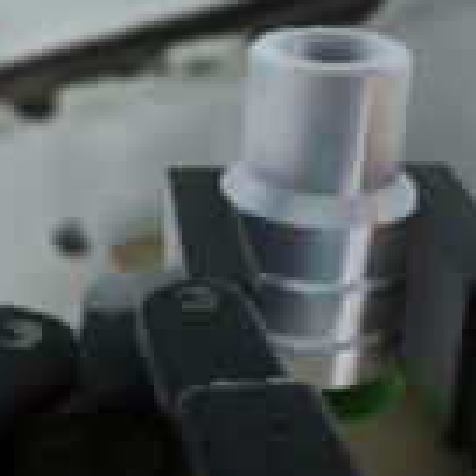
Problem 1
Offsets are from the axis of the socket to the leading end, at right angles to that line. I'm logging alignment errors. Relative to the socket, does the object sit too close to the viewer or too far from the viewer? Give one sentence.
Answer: It sits too far from the viewer.
